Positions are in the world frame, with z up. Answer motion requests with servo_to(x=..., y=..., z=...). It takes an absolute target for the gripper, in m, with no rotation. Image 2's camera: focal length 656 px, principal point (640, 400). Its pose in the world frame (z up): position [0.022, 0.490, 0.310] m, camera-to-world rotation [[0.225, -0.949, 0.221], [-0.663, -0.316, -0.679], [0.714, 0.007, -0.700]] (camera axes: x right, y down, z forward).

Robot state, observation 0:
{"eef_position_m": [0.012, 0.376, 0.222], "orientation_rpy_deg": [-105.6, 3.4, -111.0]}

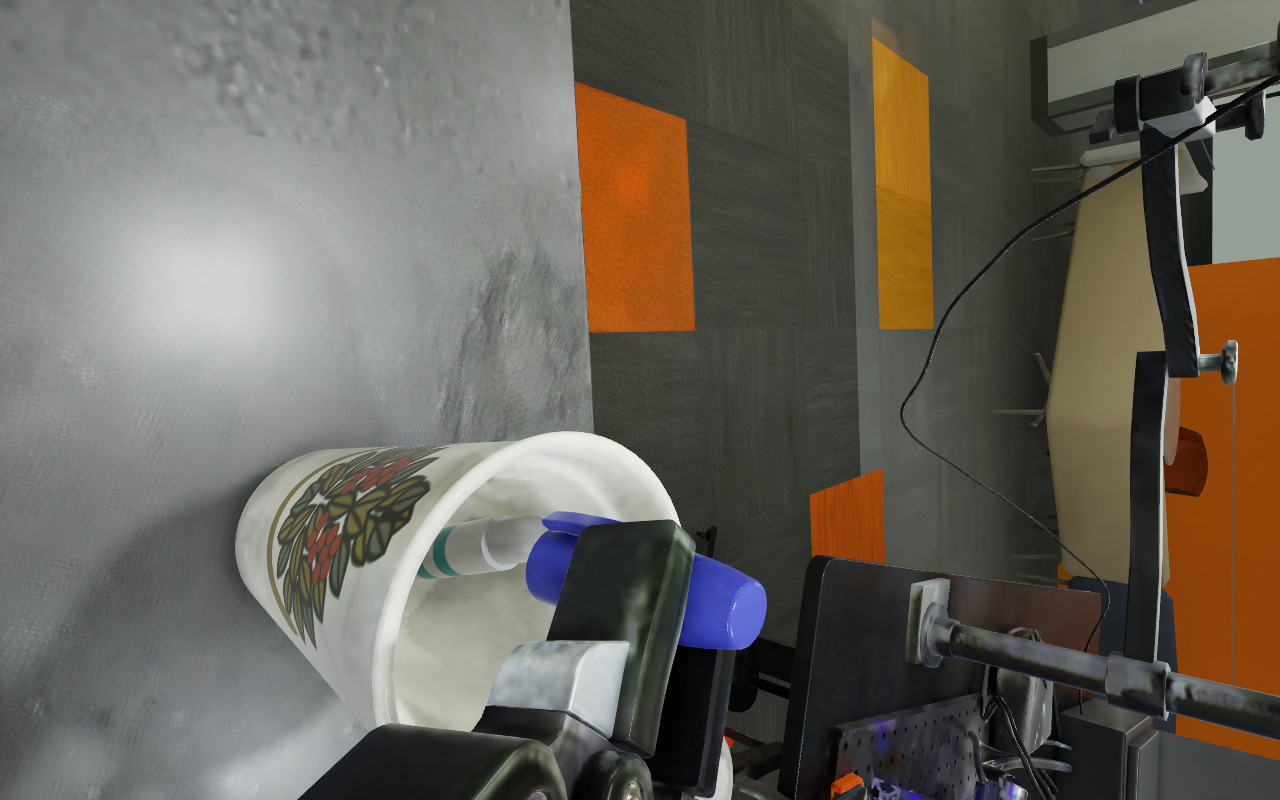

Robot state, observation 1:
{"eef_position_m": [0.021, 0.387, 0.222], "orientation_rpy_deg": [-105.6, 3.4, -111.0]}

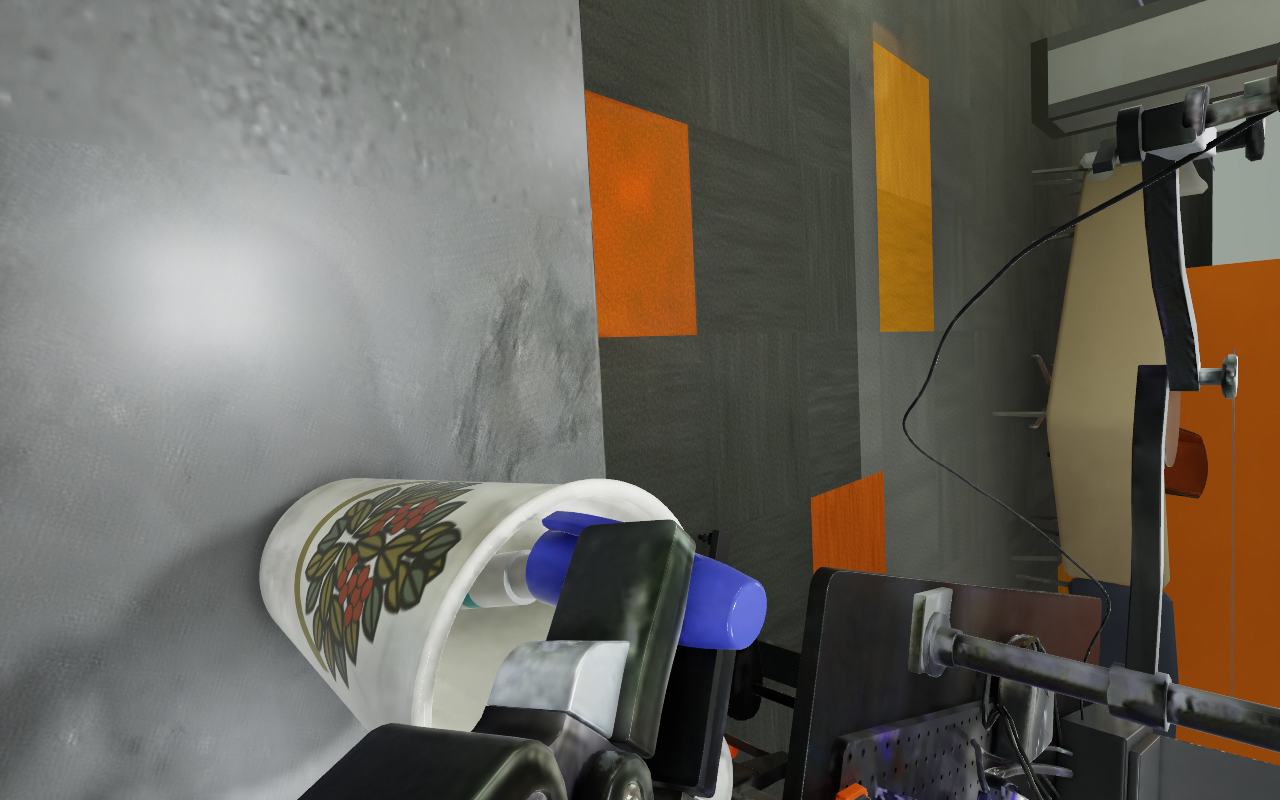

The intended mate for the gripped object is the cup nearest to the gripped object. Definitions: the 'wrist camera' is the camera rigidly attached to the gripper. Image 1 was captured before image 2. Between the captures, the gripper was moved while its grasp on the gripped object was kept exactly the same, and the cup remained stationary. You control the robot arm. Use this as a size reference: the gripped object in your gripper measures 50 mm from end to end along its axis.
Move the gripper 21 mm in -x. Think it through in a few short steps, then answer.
Now at [0.021, 0.387, 0.222]
Move by [-0.021, 0.000, 0.000]
x: 0.021 - 0.021 = 0.000
y: 0.387 + 0.000 = 0.387
z: 0.222 + 0.000 = 0.222
Answer: servo_to(x=0.000, y=0.387, z=0.222)
